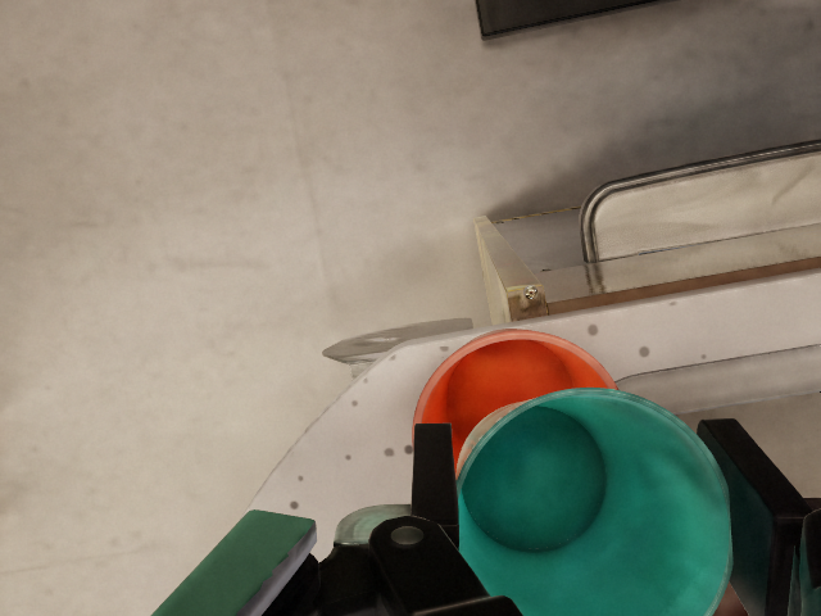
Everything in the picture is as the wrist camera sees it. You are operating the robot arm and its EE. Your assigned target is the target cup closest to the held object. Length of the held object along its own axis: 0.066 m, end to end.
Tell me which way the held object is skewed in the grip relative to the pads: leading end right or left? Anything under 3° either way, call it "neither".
neither
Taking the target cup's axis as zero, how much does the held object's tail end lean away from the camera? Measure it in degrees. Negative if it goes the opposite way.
-11
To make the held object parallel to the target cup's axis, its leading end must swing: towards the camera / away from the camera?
towards
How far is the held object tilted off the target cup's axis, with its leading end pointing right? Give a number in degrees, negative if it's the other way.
-7
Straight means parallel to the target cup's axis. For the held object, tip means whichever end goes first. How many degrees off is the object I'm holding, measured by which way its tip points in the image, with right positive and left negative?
-7°
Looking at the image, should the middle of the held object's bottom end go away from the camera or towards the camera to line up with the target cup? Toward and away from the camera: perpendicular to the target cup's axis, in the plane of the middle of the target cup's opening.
towards
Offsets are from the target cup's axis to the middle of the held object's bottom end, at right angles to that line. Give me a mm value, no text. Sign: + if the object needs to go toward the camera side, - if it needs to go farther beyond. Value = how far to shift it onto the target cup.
2.5
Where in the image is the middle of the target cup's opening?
(520, 438)
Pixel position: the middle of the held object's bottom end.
(531, 477)
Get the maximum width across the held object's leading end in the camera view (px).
154
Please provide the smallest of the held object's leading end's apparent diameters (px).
151
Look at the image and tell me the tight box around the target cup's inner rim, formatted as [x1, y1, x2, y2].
[420, 339, 621, 532]
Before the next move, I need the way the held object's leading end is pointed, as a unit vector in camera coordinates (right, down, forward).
[-0.02, 0.05, 1.00]
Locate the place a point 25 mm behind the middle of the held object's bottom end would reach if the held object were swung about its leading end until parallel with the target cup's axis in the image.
(542, 517)
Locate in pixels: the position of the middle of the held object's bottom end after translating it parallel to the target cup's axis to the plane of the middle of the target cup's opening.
(523, 446)
